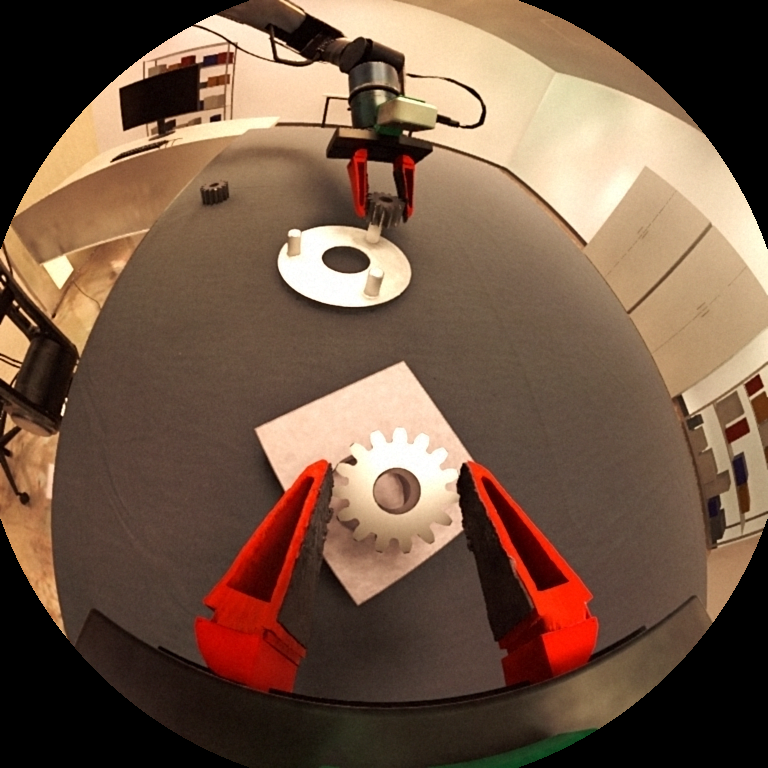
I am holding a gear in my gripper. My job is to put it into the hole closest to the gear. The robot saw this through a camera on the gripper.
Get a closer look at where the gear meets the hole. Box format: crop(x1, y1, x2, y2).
crop(270, 380, 480, 590)
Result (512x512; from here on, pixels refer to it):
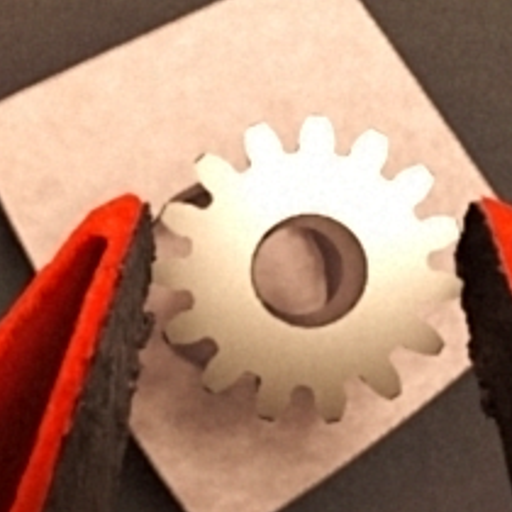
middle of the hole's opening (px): (245, 274)
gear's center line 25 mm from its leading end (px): (309, 270)
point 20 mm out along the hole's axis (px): (265, 261)
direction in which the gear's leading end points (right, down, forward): [-0.03, 0.37, 0.93]
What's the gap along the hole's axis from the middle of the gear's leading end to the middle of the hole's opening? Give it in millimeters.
Can't tell exactly from nearly end-on: roughly 23 to 39 mm. A look from the side would settle it.
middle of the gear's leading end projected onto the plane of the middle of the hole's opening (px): (258, 288)
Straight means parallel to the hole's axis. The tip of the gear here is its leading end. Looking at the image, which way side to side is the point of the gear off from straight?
Right
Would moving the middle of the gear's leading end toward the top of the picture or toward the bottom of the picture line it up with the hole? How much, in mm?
up, 3.0 mm
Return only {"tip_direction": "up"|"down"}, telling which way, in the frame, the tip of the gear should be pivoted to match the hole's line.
{"tip_direction": "down"}
